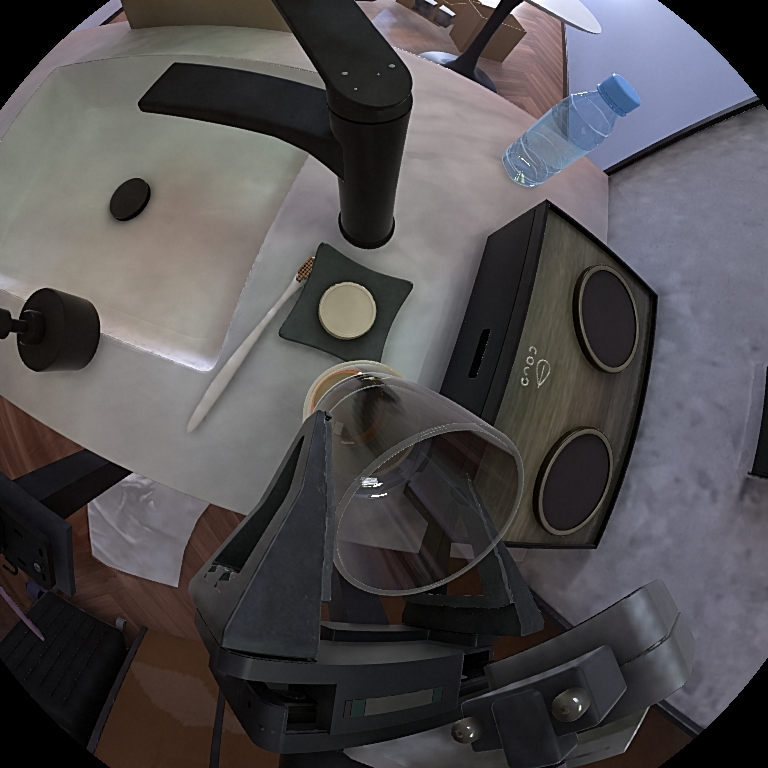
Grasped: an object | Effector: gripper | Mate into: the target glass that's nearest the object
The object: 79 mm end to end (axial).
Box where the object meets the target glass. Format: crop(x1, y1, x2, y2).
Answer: crop(250, 340, 510, 600)
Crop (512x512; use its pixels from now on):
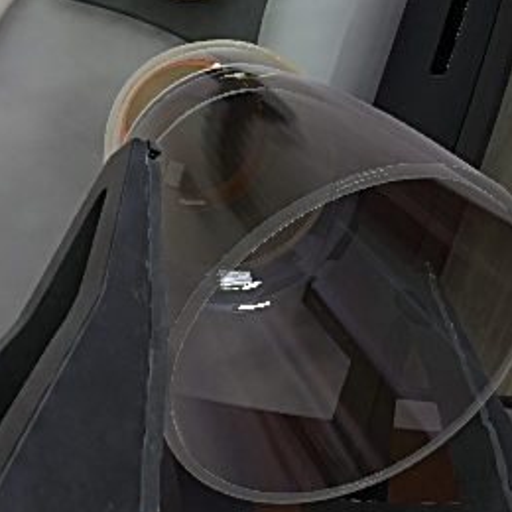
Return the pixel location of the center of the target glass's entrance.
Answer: (223, 160)
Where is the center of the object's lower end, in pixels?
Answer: (230, 176)
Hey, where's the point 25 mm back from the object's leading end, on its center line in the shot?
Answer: (262, 219)
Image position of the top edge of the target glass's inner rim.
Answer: (223, 46)
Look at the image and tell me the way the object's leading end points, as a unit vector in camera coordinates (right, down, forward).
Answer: [-0.34, -0.27, 0.90]
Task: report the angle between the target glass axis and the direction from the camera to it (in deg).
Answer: 13.8°
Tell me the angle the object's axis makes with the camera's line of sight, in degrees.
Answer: 29.4°
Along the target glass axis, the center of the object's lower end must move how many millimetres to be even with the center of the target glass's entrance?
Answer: Unclear when looking along the axis: roughly 6 to 26 mm. A side view would help.
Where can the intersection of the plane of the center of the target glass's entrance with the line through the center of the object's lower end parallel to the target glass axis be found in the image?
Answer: (216, 162)
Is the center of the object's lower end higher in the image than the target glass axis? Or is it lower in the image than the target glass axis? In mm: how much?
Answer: lower, 1 mm
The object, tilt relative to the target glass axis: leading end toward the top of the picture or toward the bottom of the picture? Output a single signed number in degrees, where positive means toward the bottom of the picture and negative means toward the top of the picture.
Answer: -13.0
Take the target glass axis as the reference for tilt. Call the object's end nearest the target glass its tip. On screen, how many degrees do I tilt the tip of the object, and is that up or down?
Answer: 13.0°, down
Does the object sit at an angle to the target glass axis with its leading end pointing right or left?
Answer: left
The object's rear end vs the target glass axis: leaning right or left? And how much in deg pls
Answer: right, 6.3°
